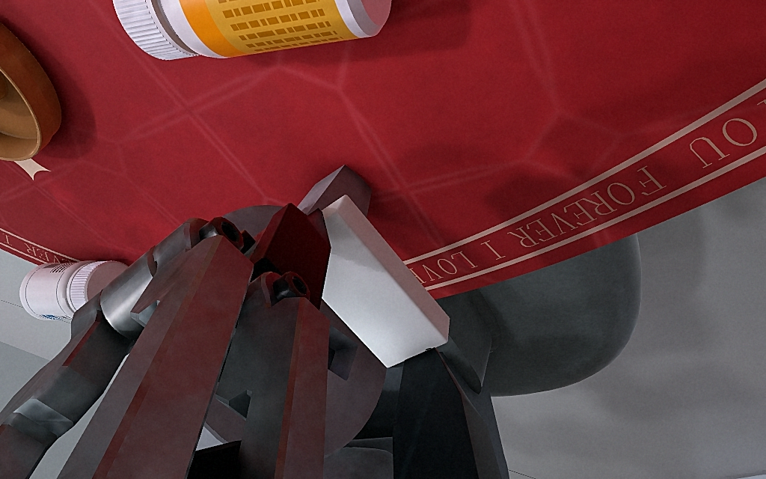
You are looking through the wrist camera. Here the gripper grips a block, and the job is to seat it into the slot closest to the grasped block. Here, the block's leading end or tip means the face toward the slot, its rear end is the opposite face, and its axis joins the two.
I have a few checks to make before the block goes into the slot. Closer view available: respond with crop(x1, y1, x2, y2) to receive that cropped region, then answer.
crop(90, 139, 430, 479)
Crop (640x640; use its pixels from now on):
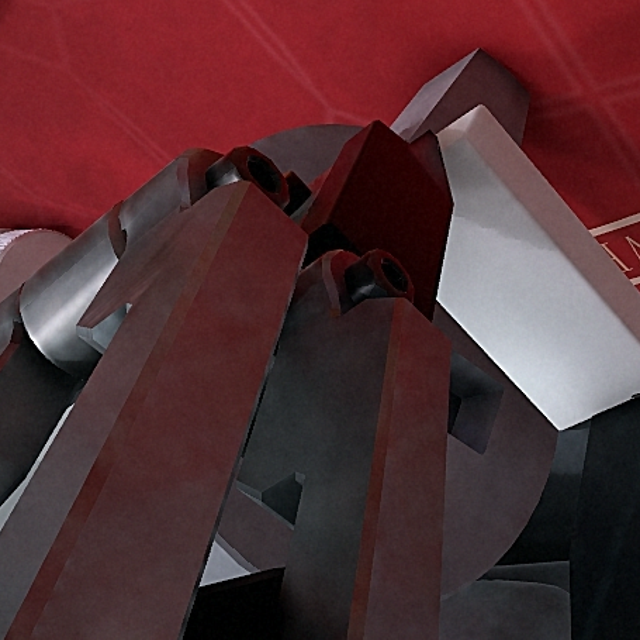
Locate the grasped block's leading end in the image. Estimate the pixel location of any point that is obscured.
x=469, y=306
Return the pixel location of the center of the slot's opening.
x=389, y=348
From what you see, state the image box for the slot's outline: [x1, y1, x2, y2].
[248, 230, 505, 456]
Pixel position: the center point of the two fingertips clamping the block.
x=520, y=265
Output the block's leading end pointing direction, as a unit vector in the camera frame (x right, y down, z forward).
[-0.77, 0.46, 0.44]
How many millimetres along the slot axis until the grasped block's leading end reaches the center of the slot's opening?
27.9 mm
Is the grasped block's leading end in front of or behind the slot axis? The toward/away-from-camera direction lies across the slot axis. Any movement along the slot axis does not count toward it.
In front
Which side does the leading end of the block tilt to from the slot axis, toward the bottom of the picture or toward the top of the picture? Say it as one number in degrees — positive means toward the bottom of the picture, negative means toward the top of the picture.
6
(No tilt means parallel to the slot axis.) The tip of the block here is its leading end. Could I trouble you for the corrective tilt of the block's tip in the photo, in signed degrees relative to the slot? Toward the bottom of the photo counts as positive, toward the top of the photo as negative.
-6°
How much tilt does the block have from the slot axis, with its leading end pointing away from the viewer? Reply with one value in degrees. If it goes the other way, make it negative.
-13
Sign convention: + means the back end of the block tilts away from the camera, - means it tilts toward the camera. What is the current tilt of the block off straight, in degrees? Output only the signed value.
+13
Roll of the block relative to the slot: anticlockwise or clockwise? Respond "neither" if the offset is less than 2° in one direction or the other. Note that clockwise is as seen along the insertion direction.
Clockwise
